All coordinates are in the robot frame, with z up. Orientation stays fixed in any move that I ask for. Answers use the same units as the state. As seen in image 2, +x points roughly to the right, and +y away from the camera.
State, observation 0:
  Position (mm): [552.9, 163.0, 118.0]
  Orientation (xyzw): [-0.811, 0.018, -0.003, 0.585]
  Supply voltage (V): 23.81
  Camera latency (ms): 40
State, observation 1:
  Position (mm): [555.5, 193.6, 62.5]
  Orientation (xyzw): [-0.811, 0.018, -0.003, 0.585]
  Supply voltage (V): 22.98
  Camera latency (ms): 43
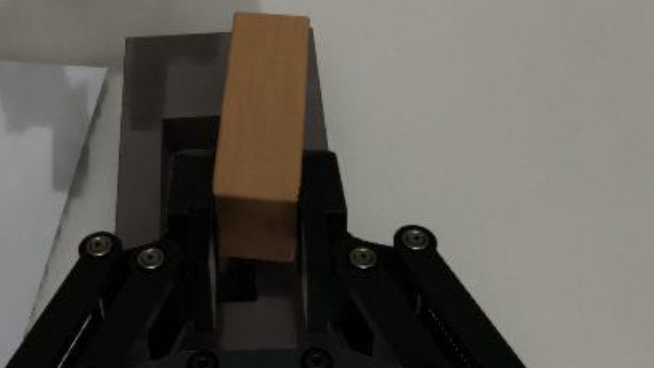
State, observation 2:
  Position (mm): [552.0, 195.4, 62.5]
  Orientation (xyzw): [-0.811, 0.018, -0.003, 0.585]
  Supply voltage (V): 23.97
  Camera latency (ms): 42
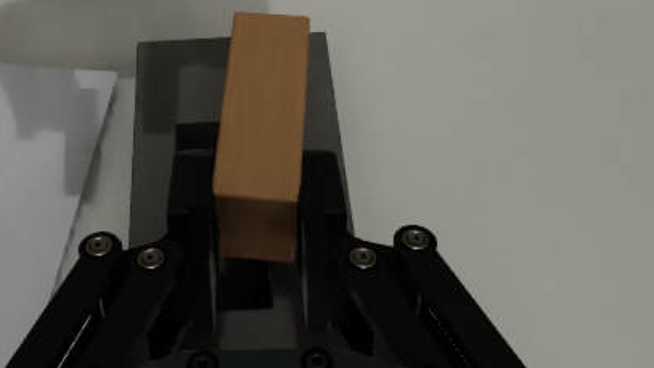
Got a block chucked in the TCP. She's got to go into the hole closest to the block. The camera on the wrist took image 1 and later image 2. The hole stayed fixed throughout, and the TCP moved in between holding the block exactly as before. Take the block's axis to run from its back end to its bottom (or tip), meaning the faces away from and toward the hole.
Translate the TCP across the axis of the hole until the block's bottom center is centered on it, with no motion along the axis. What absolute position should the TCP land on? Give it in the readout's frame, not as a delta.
[541.5, 192.3, 62.5]

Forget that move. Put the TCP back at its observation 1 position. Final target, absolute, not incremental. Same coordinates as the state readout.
[555.5, 193.6, 62.5]
